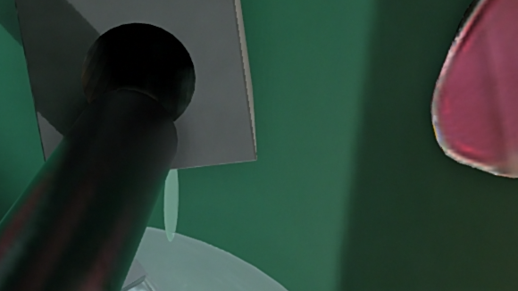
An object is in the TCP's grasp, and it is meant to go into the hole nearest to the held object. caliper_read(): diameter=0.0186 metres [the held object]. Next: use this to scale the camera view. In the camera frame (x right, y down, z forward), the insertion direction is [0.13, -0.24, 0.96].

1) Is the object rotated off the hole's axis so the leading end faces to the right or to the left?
Right
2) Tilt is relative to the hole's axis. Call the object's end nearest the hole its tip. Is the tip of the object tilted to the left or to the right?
The tip is tilted to the right.
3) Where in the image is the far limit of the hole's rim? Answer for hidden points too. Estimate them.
(122, 130)
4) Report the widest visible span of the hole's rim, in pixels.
114
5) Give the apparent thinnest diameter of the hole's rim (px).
108
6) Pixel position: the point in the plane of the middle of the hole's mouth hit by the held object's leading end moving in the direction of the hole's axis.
(128, 133)
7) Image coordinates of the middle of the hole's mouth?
(138, 78)
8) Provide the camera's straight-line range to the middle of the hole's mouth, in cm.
18.8 cm
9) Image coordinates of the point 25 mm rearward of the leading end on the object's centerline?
(99, 186)
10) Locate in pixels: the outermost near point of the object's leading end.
(141, 90)
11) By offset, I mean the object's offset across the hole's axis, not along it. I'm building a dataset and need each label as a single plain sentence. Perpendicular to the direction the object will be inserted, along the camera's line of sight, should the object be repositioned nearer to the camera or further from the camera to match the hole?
It should be repositioned nearer to the camera.
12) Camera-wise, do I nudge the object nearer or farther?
nearer
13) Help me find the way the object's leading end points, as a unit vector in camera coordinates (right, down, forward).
[0.21, -0.22, 0.95]
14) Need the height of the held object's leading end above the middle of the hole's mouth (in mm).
2
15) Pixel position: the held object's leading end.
(127, 137)
